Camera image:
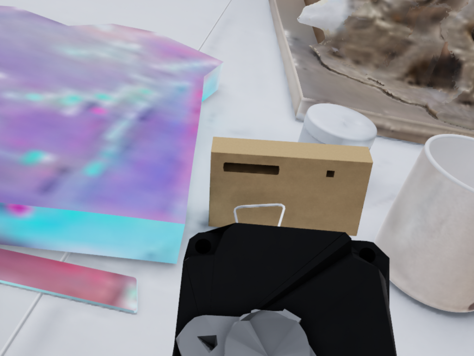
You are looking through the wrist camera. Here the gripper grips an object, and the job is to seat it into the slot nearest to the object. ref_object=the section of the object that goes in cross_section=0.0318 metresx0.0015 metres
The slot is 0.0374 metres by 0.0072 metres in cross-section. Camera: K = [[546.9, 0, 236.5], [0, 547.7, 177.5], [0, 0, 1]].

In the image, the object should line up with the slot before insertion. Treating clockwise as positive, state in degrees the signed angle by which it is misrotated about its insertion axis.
-9°
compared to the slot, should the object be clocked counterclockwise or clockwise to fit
clockwise
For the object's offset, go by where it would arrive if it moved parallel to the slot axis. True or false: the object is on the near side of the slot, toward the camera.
False
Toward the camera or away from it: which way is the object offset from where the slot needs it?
Away
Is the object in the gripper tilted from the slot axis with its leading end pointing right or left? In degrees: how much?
right, 1°
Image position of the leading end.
[259, 204]
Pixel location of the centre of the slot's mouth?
[251, 168]
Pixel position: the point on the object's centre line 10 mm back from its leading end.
[259, 214]
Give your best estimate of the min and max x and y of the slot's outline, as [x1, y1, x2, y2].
[223, 162, 279, 175]
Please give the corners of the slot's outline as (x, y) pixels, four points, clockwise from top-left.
[223, 162], [279, 165], [278, 175], [223, 171]
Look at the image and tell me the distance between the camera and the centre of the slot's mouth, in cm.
36.4 cm
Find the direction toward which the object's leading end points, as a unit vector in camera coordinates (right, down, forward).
[0.06, -0.51, 0.86]
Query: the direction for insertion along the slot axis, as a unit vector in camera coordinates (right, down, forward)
[0.04, -0.55, 0.84]
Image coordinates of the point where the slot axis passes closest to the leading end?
[250, 197]
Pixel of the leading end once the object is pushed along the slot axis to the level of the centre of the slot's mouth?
[259, 175]
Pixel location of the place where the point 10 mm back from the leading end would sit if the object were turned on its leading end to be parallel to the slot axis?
[259, 214]
